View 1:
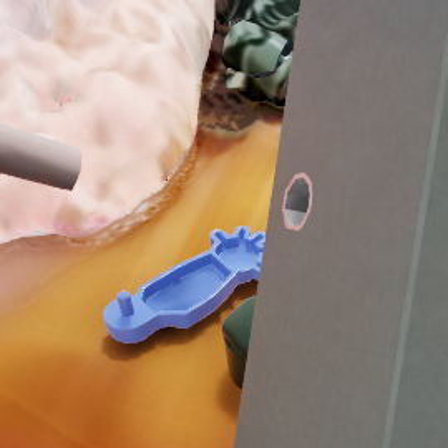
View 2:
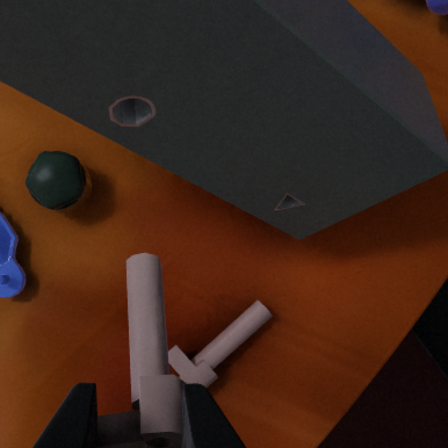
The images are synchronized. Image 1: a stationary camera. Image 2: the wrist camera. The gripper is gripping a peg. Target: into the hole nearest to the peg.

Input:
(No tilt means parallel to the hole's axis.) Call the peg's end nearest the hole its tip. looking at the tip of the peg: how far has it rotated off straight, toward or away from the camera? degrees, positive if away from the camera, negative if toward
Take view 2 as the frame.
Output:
+6°

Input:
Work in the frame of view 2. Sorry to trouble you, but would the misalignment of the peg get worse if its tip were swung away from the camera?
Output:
Yes

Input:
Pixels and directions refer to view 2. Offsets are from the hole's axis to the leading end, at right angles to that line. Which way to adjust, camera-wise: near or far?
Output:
Near.
